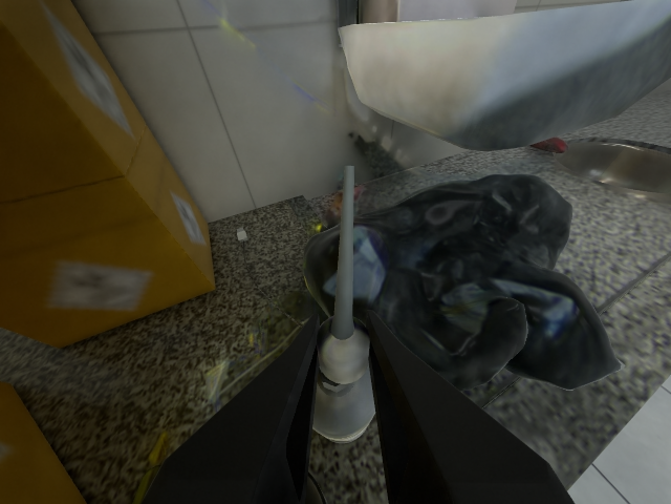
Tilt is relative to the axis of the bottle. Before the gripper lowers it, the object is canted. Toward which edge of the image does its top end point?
Right
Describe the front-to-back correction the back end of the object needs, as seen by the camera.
Leaning toward the camera
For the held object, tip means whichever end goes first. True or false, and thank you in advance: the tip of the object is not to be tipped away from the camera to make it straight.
False
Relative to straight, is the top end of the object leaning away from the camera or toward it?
It leans 13 degrees away from the camera.
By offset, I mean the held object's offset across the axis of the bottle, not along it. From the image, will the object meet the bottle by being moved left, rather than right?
Yes
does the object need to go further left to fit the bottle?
yes
